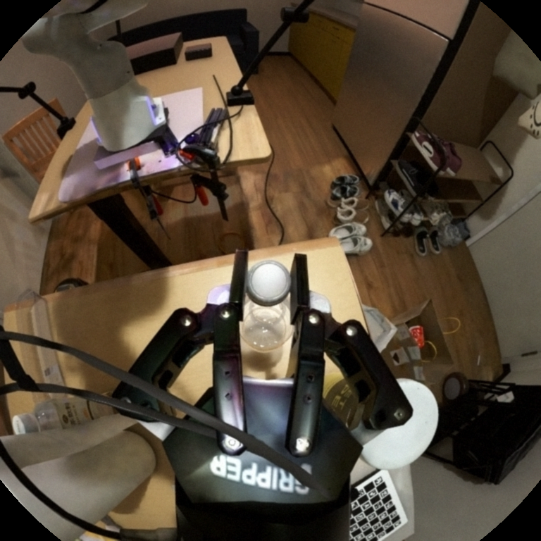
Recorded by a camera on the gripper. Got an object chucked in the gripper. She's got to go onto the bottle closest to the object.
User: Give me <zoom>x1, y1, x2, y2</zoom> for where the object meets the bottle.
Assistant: <zoom>230, 270, 330, 370</zoom>
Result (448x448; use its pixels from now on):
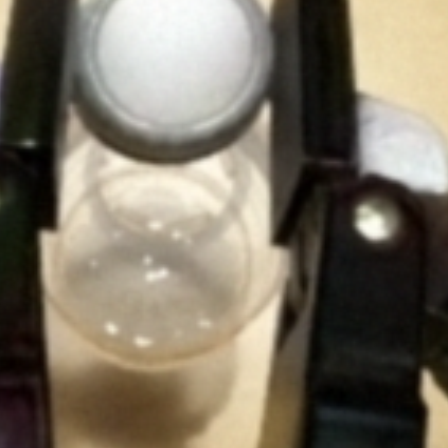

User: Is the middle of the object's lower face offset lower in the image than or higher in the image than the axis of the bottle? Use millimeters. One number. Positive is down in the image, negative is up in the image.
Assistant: -5.1

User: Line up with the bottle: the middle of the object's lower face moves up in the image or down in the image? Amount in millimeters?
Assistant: down, 5.1 mm

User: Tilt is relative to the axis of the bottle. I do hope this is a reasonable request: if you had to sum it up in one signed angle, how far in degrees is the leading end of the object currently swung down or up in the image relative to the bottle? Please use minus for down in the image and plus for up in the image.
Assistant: +8°

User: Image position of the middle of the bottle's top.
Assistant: [168, 165]

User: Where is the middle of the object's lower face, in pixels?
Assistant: [169, 62]

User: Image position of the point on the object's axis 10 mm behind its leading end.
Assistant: [173, 50]

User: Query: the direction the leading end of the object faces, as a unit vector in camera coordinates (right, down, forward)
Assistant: [-0.07, 0.21, 0.97]

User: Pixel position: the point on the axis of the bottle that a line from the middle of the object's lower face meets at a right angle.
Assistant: [180, 97]

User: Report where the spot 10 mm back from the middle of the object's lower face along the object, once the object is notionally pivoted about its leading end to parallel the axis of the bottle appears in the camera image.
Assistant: [172, 40]

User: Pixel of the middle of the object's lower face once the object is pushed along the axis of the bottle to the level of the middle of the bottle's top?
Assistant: [160, 138]
